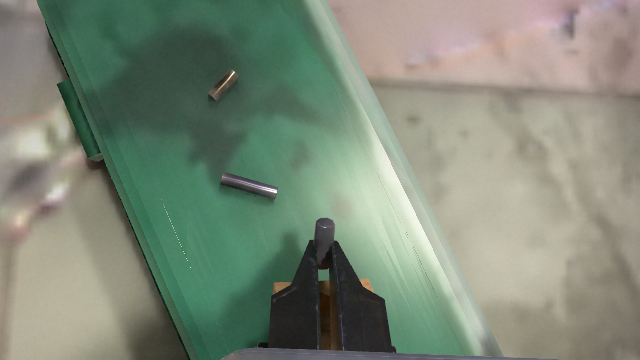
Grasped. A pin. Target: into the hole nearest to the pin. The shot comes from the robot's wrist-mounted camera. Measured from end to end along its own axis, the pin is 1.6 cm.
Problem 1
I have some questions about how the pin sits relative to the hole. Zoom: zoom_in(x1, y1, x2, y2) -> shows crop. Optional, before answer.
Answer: zoom_in(260, 200, 410, 350)
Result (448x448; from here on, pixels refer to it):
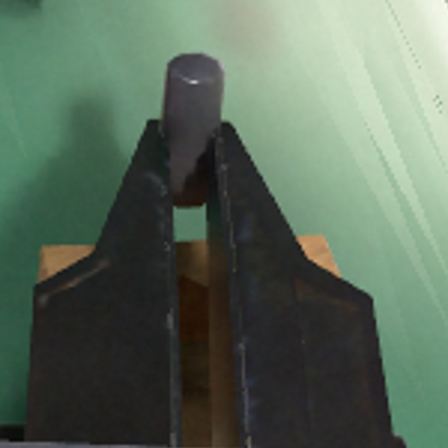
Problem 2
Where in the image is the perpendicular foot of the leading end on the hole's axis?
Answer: [176, 239]
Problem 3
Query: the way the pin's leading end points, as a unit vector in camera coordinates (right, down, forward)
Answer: [-0.08, 0.84, 0.53]
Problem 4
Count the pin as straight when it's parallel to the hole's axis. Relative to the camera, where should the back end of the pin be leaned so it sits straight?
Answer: Away from the camera
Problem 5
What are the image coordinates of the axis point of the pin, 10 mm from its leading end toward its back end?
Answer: [191, 112]
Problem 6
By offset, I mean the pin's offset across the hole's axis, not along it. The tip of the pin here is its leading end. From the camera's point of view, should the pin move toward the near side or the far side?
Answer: Toward the near side.
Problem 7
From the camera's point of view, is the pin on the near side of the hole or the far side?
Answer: The far side.
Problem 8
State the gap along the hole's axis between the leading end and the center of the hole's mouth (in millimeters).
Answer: 8.3
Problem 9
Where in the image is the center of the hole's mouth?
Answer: [170, 308]
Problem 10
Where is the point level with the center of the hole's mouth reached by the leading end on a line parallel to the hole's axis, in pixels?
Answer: [176, 259]
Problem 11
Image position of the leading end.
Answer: [183, 192]
